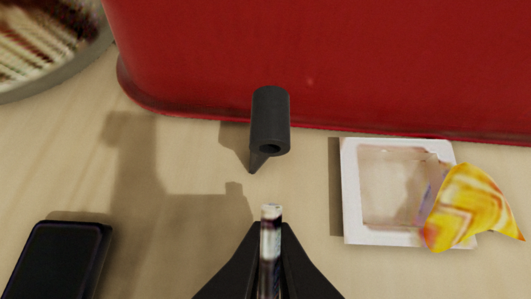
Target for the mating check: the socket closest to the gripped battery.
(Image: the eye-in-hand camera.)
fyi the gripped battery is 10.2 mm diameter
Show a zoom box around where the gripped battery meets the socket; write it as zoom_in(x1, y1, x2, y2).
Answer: zoom_in(170, 89, 380, 299)
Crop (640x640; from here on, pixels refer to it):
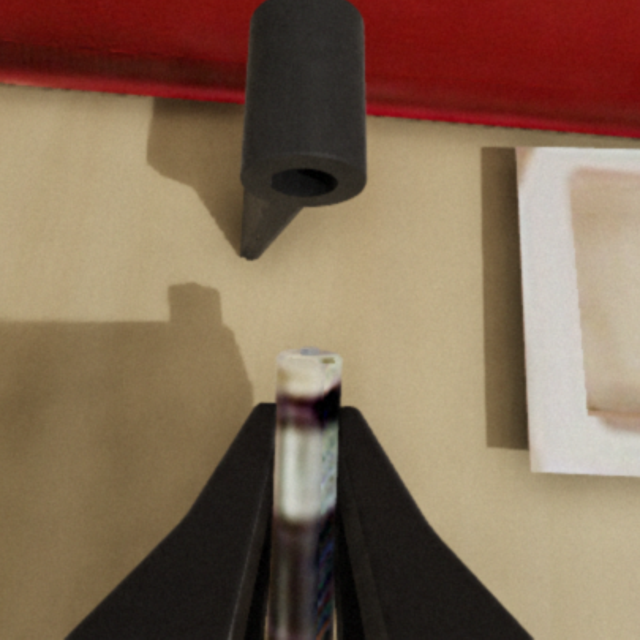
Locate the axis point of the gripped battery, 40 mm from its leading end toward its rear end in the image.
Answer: (300, 613)
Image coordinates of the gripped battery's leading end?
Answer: (309, 347)
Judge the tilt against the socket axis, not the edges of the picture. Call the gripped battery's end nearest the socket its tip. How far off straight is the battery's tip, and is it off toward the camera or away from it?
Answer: 20.2°, toward the camera
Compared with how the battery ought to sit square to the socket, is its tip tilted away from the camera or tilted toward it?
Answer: Toward it
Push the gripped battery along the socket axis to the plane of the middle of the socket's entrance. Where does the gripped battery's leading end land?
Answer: (312, 182)
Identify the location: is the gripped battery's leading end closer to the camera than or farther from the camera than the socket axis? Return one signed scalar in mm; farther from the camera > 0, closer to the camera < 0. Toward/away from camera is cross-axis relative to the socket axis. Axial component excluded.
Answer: 0
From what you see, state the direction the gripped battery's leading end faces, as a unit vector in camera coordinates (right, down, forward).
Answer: [0.04, -1.00, 0.07]
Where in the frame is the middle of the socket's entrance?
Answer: (303, 183)
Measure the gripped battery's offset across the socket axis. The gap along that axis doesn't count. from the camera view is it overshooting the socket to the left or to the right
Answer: to the right
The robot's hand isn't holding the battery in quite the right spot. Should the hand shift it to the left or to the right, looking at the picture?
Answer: It should shift it to the left.
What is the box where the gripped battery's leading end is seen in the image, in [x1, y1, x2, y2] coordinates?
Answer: [276, 342, 342, 353]
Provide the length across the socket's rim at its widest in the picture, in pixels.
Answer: 68 px
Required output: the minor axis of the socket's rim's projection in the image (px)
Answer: 28 px
